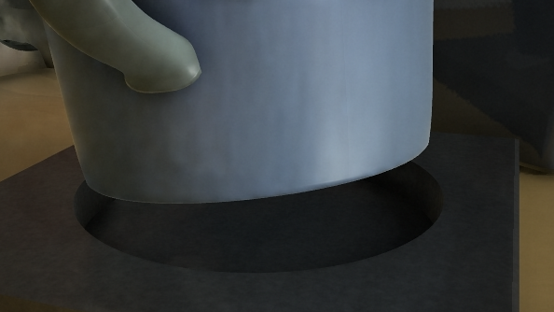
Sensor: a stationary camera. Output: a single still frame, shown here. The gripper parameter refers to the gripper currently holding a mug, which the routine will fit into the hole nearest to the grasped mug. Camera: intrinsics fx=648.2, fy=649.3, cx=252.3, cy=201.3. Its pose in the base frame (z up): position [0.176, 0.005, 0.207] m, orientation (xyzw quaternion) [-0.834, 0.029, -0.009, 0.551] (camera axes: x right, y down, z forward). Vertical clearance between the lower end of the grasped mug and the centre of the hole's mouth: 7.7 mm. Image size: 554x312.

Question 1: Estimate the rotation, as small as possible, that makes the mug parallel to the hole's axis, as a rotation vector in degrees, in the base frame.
[8, 5, 0]
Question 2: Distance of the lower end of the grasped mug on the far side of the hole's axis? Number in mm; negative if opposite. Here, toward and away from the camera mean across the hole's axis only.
-0.5
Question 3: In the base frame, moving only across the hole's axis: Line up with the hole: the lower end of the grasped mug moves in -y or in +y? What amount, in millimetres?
+y, 0.5 mm
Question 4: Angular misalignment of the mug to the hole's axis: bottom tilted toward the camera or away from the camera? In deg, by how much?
toward, 7 degrees
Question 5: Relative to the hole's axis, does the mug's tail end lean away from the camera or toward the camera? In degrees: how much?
away, 7 degrees
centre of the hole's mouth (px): (257, 184)
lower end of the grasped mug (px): (256, 154)
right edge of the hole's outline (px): (437, 182)
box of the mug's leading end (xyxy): [86, 122, 429, 204]
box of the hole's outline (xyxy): [74, 132, 442, 272]
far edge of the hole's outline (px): (256, 132)
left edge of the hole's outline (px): (78, 187)
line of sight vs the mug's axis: 78 degrees
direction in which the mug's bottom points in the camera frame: [0.12, 0.96, 0.27]
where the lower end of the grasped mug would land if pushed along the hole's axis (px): (256, 185)
